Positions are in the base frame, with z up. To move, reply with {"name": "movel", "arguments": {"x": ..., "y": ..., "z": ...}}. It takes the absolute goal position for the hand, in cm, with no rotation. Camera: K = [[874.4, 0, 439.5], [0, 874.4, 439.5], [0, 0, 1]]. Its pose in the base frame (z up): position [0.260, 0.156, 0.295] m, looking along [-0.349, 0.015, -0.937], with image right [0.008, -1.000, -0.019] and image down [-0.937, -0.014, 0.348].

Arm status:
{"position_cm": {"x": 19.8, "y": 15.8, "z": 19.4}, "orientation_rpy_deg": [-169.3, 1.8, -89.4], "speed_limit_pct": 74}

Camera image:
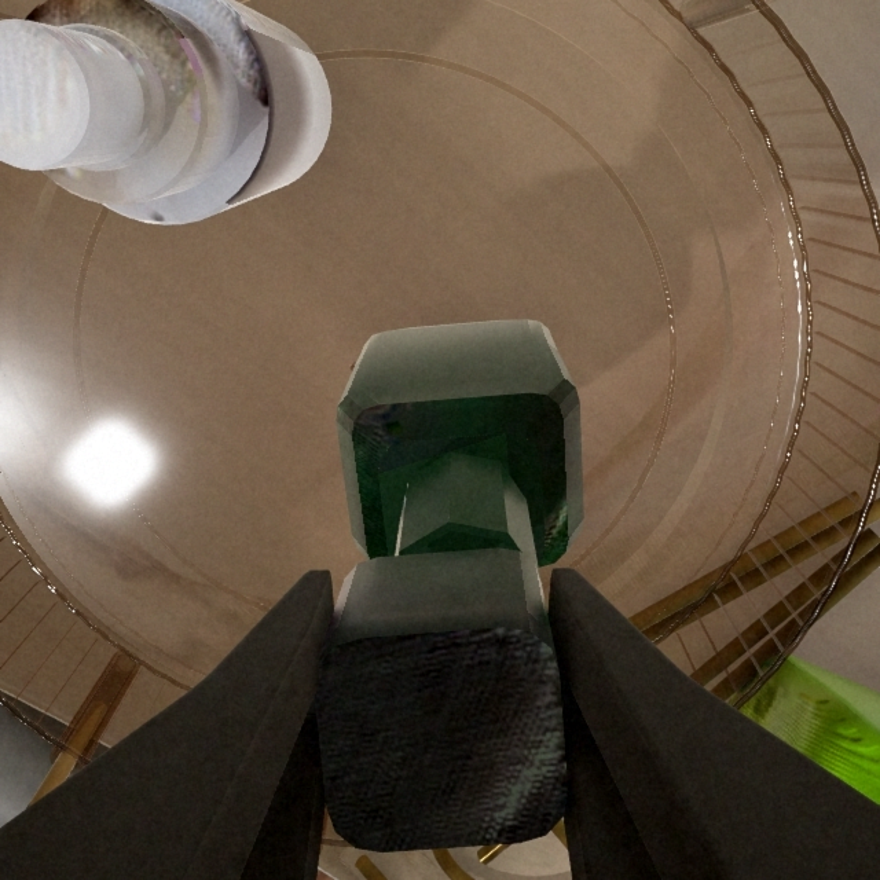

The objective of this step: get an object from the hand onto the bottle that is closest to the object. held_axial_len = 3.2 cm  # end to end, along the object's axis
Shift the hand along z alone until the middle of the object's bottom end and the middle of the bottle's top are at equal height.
{"name": "movel", "arguments": {"x": 19.8, "y": 15.8, "z": 18.7}}

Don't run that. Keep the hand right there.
{"name": "movel", "arguments": {"x": 19.8, "y": 15.8, "z": 19.4}}
